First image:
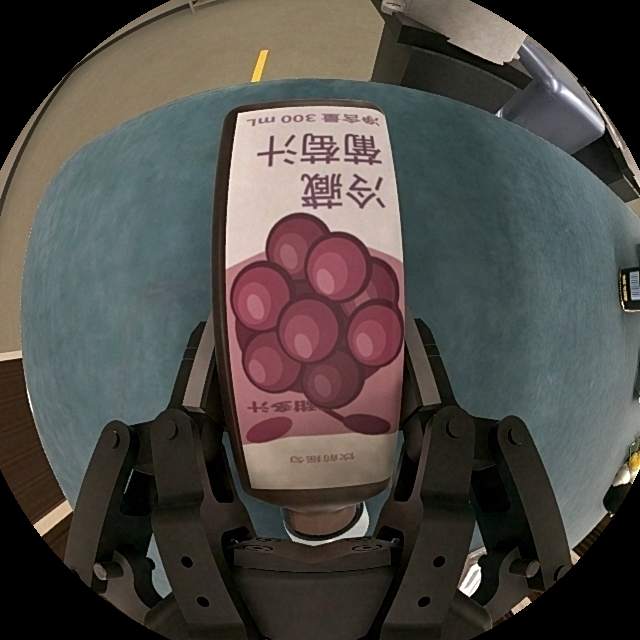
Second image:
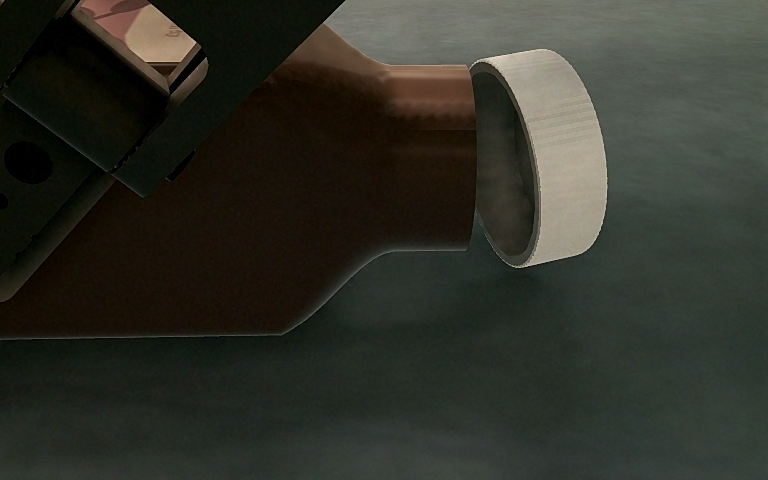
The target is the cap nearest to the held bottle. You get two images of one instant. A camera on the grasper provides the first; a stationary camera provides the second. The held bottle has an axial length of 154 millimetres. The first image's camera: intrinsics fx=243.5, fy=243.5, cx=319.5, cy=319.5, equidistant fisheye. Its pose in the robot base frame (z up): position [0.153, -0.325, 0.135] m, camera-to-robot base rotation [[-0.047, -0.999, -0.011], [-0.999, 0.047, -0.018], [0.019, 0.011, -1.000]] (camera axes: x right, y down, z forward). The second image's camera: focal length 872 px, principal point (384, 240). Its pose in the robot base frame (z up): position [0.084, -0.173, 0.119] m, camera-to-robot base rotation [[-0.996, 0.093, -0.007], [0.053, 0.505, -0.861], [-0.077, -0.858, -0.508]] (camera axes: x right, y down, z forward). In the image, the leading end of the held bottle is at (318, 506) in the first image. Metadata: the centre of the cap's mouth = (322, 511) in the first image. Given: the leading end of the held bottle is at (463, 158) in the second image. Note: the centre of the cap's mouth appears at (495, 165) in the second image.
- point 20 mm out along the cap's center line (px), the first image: (311, 482)
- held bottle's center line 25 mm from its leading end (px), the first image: (316, 469)
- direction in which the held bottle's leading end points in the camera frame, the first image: [0.03, 0.99, 0.10]
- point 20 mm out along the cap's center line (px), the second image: (395, 185)
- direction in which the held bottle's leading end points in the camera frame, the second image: [1.00, -0.01, 0.04]
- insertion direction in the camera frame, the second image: [0.96, -0.20, 0.20]
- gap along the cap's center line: 7 mm
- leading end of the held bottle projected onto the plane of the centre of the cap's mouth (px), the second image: (496, 152)
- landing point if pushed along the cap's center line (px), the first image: (322, 515)
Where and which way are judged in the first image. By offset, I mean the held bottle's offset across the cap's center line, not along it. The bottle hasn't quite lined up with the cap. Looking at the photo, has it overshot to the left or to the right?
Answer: It has overshot to the left.
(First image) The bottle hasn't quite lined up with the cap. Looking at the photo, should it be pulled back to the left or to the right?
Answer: It should be pulled back to the right.
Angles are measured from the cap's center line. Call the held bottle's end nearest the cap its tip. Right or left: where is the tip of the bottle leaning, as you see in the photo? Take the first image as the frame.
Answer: left
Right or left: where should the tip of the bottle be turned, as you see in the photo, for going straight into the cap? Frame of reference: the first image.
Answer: right
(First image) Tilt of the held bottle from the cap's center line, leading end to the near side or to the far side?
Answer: far side
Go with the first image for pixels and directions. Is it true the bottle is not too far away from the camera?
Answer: Yes
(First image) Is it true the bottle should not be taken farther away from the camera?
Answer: No
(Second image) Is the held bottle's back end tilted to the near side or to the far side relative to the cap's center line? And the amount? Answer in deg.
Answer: 10° to the far side
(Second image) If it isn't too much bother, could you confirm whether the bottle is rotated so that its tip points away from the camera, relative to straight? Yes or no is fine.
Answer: No
